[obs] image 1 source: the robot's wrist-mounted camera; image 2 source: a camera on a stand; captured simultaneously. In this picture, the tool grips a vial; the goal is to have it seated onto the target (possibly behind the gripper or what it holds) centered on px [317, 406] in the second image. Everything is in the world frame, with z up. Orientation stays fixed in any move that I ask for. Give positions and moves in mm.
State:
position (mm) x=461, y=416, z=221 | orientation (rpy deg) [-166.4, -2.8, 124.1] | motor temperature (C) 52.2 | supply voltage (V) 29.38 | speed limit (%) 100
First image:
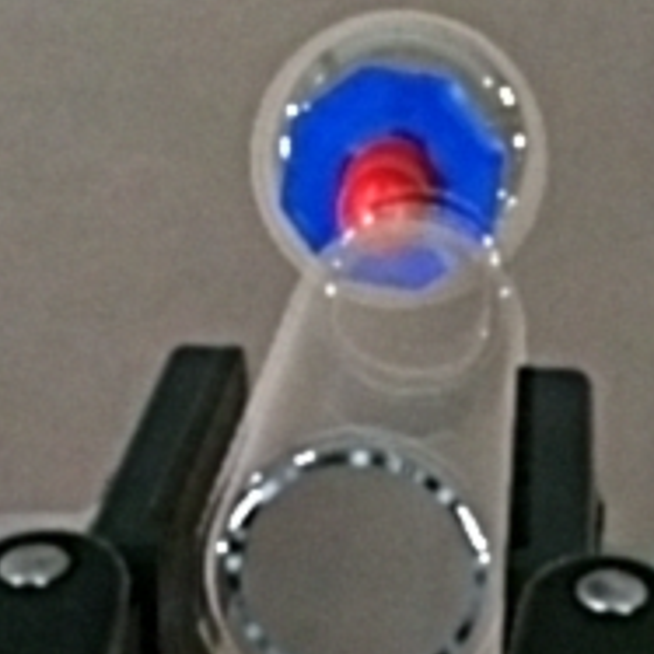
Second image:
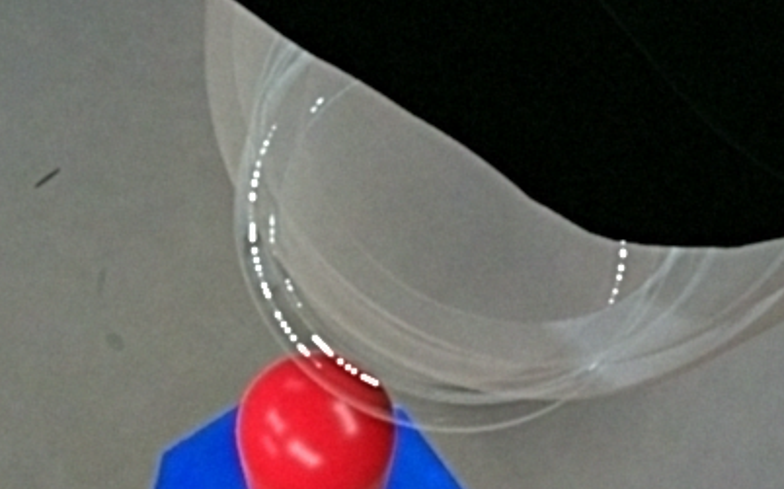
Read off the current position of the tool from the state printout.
x=461, y=416, z=221
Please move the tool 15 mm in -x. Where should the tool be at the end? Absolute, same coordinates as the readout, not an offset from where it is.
x=446, y=416, z=221
